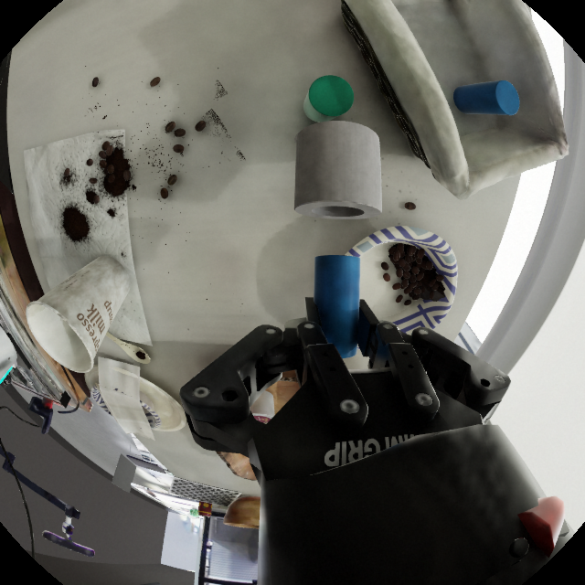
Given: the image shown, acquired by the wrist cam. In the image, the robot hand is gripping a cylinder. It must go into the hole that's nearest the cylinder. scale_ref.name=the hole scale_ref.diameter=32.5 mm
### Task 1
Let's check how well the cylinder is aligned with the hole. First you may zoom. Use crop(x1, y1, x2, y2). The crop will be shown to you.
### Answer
crop(220, 170, 430, 380)
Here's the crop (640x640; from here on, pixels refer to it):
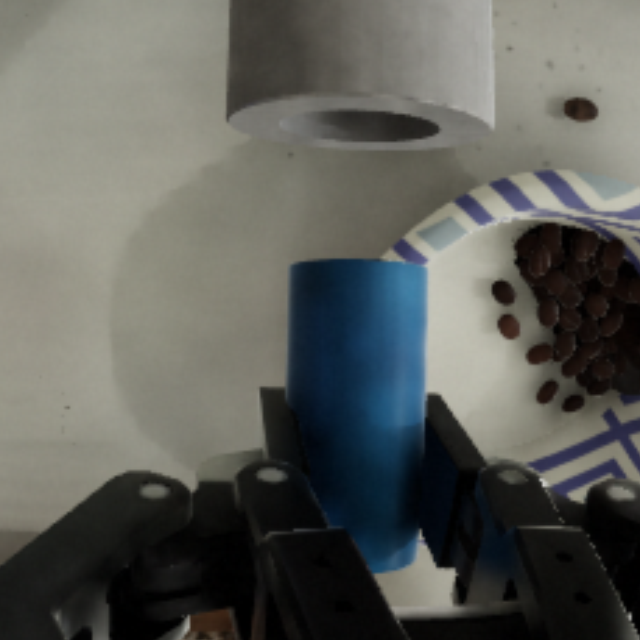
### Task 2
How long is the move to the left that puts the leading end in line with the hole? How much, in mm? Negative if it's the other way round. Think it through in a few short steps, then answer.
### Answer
Leading end at (358, 266), hole at (359, 127)
Gap along the axis ≈ 28.3 mm
Pushed straight in, it lands at (362, 130)
Its miss has a component of 2.4 px to the right
Scale that way ≈ 4.9 px/mm
Offset = 2.4 / 4.9 = 0.5 mm
=> 0.5
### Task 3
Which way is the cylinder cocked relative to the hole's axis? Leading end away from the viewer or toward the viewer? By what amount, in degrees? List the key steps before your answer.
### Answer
Leading end at (358, 266)
50 mm back along its center line: (351, 509)
If it were straight, that would be at (345, 504)
The difference has a component of 5.5 px toward the viewer
At about 1.32 px/mm, that's 5.5 / 1.32 = 4.2 mm
Its rear end leans asin(4.2 / 50) = 5° that way, so its leading end points away from the viewer
=> 5° away
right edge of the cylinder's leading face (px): (428, 268)
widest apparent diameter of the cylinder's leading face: 140 px
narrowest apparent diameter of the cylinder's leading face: 15 px
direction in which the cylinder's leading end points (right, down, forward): [0.02, -1.00, -0.03]
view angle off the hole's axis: 78°
